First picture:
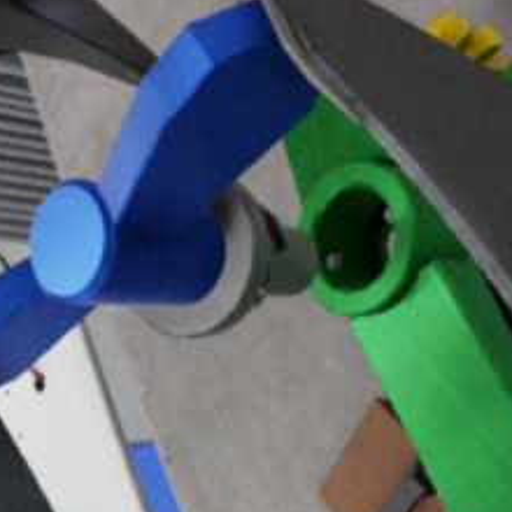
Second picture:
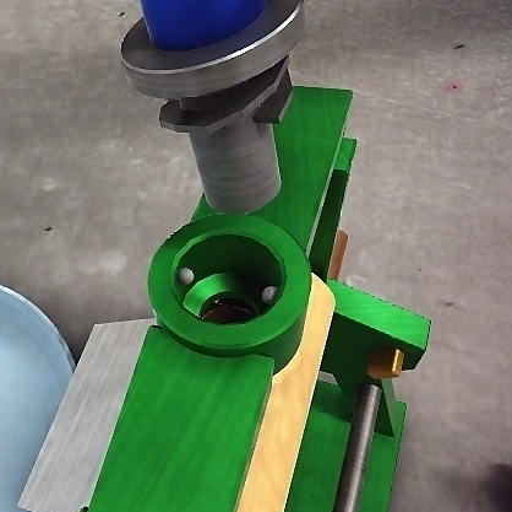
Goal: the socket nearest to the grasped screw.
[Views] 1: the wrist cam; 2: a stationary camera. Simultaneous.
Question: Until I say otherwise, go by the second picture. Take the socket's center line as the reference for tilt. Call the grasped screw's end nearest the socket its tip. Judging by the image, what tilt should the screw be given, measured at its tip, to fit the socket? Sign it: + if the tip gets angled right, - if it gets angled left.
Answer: -8°
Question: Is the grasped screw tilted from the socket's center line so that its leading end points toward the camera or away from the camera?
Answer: Toward
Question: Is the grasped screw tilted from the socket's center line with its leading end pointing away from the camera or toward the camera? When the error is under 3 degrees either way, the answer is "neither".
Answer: Toward
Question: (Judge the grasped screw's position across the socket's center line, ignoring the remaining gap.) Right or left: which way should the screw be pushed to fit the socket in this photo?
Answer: It should be pushed to the left.
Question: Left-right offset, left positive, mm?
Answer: -3.5 mm
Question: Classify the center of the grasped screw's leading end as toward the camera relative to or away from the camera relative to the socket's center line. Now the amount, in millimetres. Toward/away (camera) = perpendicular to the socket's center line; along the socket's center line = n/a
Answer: Away, 4.8 mm
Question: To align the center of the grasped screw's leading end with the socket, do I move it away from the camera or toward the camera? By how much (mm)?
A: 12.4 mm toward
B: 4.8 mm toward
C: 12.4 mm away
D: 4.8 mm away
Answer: B
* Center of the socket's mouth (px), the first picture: (350, 237)
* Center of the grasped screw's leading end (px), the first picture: (292, 261)
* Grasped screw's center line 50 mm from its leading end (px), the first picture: (79, 242)
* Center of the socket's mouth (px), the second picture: (226, 275)
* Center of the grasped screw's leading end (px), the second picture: (244, 196)
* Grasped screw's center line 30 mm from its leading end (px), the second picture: (206, 22)
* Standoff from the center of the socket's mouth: 17.0 mm
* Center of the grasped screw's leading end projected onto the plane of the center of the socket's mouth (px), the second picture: (244, 252)
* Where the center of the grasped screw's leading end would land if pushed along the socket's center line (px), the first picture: (355, 267)
